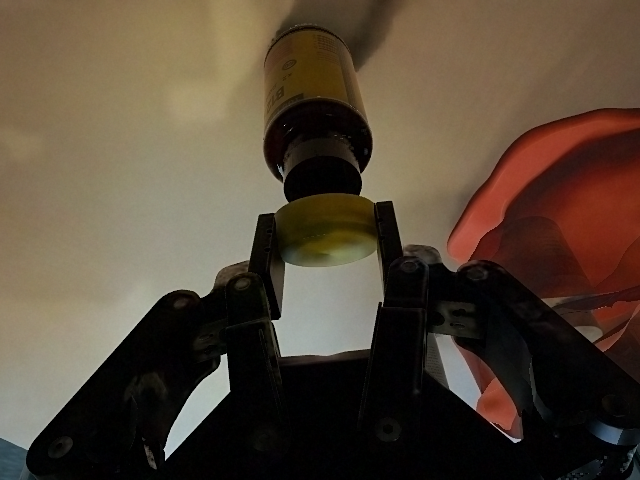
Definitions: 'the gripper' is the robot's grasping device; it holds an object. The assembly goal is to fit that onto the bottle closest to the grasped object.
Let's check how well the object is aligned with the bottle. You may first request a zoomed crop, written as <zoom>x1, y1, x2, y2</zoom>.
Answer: <zoom>210, 120, 390, 300</zoom>
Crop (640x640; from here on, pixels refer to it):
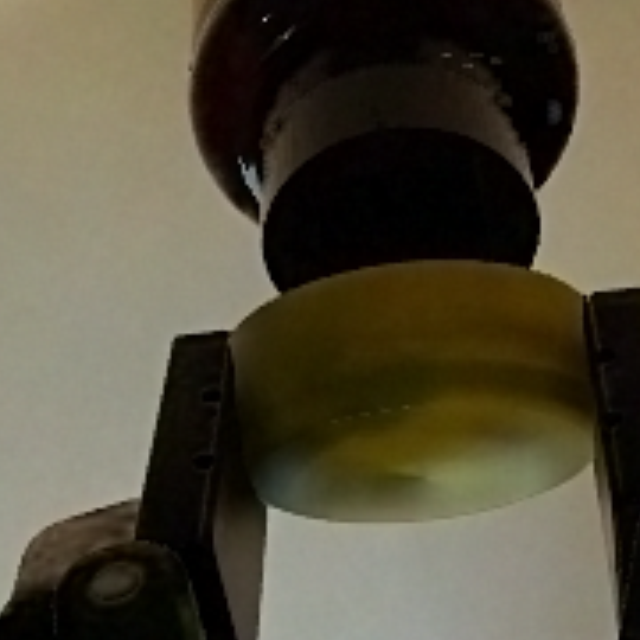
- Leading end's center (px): [409, 343]
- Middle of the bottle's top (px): [402, 241]
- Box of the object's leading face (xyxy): [226, 260, 592, 412]
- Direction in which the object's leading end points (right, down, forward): [-0.10, -0.93, 0.36]
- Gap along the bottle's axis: 19 mm
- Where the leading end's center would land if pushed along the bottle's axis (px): [397, 229]

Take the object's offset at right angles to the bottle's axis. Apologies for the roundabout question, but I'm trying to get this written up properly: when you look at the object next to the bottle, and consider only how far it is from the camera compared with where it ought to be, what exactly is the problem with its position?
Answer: It's too close to the camera

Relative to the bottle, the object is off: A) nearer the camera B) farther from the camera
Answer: A

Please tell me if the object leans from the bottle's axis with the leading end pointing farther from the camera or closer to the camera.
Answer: Closer

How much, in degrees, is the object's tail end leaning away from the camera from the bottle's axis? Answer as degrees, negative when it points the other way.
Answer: 23
